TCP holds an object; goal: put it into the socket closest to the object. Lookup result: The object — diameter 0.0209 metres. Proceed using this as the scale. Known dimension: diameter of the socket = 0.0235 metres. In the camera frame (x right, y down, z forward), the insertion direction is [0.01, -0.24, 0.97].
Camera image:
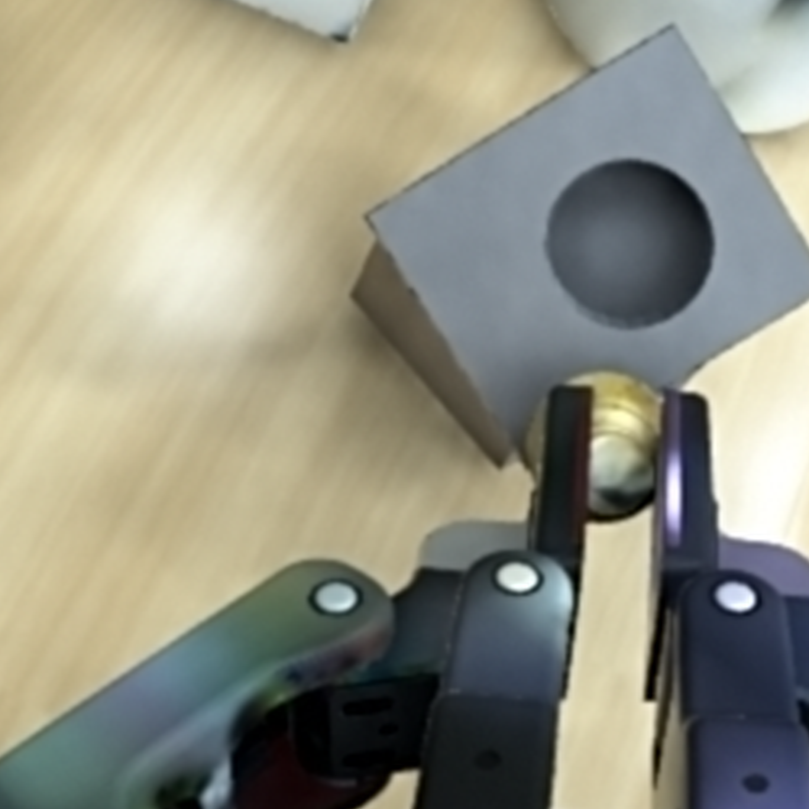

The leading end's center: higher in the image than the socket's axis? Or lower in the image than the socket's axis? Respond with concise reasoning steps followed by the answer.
Leading end at (601, 447), socket at (629, 244)
Gap along the axis ≈ 2.3 mm
Pushed straight in, it lands at (601, 444)
Its miss has a component of 200.3 px toward the bottom of the picture
Scale that way ≈ 7.14 px/mm
Offset = 200.3 / 7.14 = 28.1 mm
Final answer: Lower
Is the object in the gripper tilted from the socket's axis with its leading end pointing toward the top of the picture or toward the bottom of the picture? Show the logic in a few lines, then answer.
Leading end at (601, 447)
20 mm back along its center line: (608, 465)
If it were straight, that would be at (604, 480)
The difference has a component of 14.8 px toward the top of the picture
At about 7.76 px/mm, that's 14.8 / 7.76 = 1.9 mm
Its tail end leans asin(1.9 / 20) = 5° that way, so its leading end points toward the bottom of the picture
Final answer: Down
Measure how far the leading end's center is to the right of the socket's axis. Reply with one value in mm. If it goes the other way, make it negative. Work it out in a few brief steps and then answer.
Leading end at (601, 447), socket at (629, 244)
Gap along the axis ≈ 2.3 mm
Pushed straight in, it lands at (601, 444)
Its miss has a component of 26.5 px to the left
Scale that way ≈ 7.21 px/mm
Offset = 26.5 / 7.21 = 3.7 mm
Final answer: -3.7
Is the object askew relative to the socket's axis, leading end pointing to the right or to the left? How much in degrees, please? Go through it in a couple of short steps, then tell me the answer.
Leading end at (601, 447)
20 mm back along its center line: (608, 465)
If it were straight, that would be at (604, 480)
The difference has a component of 3.9 px to the right
At about 7.95 px/mm, that's 3.9 / 7.95 = 0.5 mm
Its tail end leans asin(0.5 / 20) = 1° that way, so its leading end points to the left
Final answer: Left, 1°
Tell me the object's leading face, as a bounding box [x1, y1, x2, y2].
[526, 372, 676, 522]
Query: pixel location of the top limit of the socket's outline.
(629, 158)
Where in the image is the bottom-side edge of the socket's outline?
(628, 329)
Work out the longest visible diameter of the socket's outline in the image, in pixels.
171 px
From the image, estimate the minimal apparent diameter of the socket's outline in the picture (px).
169 px
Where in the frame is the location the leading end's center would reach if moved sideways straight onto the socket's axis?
(629, 245)
